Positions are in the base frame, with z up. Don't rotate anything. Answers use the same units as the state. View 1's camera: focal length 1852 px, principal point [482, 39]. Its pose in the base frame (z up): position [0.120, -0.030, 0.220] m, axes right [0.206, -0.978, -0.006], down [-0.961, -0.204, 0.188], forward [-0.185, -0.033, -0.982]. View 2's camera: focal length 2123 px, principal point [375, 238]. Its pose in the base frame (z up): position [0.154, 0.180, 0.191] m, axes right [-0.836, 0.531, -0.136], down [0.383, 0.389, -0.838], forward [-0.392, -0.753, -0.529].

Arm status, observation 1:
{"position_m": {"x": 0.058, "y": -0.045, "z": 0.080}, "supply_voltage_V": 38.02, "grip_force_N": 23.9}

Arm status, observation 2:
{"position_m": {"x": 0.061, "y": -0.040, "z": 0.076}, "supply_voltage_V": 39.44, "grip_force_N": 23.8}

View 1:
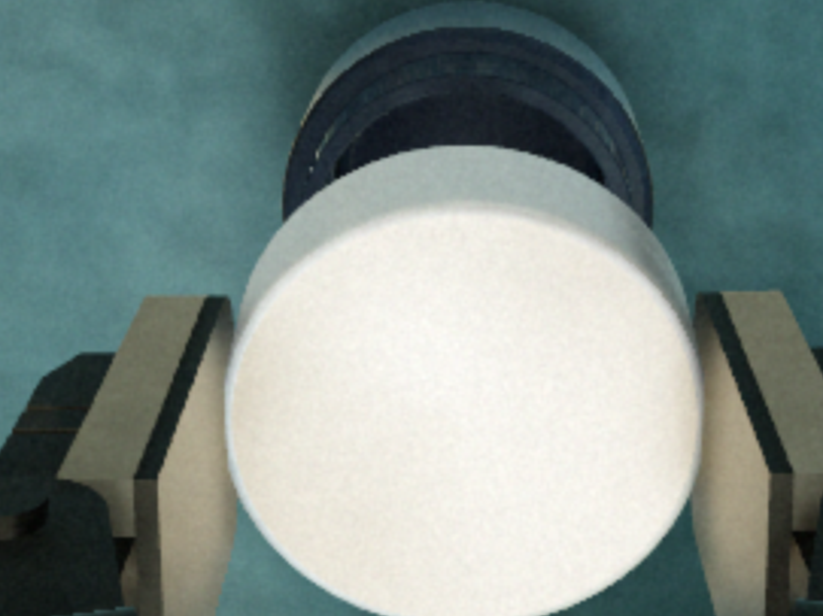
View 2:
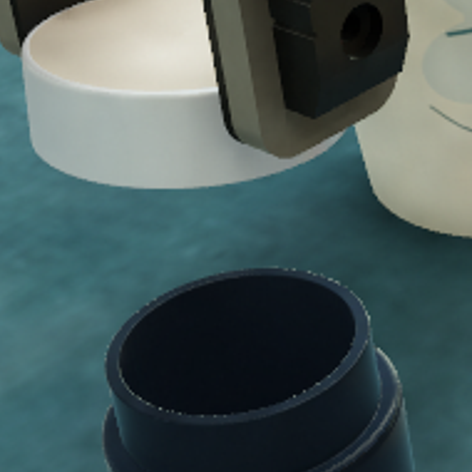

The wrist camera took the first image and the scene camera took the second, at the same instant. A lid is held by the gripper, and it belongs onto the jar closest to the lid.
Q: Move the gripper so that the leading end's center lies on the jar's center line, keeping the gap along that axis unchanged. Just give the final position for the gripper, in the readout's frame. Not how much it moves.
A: {"x": 0.061, "y": -0.040, "z": 0.076}
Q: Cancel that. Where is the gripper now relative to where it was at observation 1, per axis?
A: {"x": 0.003, "y": 0.005, "z": -0.004}
